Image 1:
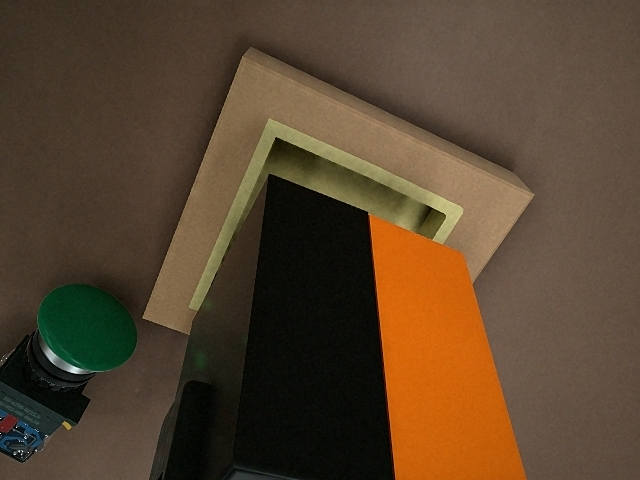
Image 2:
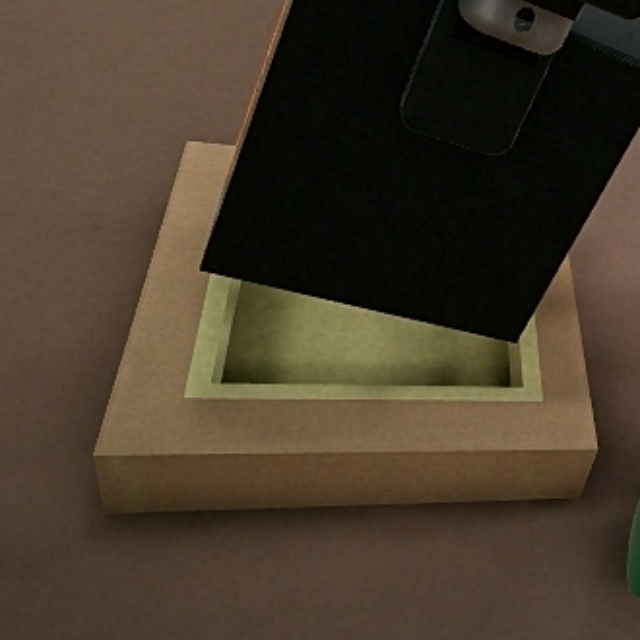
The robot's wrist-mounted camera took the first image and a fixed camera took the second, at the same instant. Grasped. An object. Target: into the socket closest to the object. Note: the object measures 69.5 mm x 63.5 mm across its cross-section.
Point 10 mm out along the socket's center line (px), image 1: [320, 274]
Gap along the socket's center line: 23 mm
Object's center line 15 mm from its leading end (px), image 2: [396, 182]
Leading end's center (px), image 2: [375, 229]
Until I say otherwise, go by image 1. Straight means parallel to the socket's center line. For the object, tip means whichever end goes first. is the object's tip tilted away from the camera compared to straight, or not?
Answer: no
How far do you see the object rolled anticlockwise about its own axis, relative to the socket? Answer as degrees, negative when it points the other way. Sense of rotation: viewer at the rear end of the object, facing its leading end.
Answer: -1.1
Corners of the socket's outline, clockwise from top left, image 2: [247, 198], [509, 219], [524, 387], [209, 383]
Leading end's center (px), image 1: [319, 285]
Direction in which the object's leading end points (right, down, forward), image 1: [0.00, -0.68, 0.73]
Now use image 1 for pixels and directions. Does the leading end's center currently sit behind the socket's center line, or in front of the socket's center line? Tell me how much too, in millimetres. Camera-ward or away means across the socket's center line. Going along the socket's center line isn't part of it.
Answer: In front, 3 mm
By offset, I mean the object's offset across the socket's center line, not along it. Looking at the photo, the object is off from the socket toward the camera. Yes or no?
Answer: Yes
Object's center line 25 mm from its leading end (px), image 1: [319, 350]
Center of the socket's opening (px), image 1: [320, 259]
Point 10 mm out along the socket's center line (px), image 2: [384, 262]
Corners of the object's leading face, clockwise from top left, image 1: [269, 171], [464, 247], [354, 365], [192, 318]
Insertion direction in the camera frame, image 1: [0.00, -0.46, 0.89]
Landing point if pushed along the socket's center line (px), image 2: [369, 294]
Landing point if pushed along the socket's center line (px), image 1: [319, 251]
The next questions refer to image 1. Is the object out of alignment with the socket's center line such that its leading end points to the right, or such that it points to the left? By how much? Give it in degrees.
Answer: Right, 0.5 degrees
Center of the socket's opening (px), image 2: [381, 289]
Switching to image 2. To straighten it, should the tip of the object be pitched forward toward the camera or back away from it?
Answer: The tip should be pitched back away from the camera.
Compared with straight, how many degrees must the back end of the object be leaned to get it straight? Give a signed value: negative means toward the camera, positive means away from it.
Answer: -6.8°
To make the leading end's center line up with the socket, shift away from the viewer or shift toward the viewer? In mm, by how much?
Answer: Away, 2 mm
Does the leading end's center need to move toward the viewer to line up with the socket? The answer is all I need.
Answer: No
